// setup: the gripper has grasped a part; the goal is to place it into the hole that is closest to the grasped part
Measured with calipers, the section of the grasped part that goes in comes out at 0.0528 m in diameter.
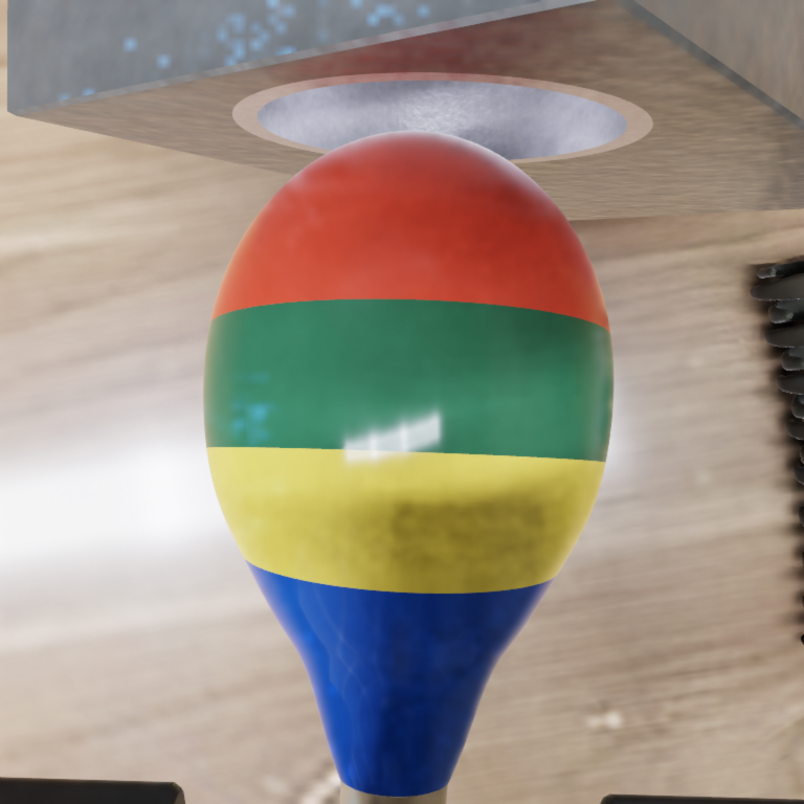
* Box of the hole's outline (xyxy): [256, 80, 626, 161]
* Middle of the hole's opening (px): (440, 128)
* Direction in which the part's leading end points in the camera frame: [0.04, -1.00, 0.02]

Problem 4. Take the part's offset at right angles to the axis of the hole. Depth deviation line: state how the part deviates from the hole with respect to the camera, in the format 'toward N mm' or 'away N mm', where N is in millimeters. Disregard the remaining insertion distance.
toward 4.2 mm

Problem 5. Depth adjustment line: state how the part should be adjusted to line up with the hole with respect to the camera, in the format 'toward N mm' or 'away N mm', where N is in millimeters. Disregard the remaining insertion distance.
away 4.2 mm
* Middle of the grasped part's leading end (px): (417, 137)

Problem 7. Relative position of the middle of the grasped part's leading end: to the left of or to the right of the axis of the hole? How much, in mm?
Left, 3.3 mm

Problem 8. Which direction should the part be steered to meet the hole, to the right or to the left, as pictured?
It should be steered to the right.

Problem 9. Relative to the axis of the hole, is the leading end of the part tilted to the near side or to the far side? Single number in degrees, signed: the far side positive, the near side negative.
+5

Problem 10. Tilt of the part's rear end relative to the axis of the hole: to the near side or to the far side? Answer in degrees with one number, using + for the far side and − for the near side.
-5
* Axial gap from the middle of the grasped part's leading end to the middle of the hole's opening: 2.3 mm
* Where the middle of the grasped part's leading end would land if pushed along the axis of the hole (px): (418, 121)

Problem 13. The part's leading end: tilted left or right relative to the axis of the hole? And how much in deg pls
0°
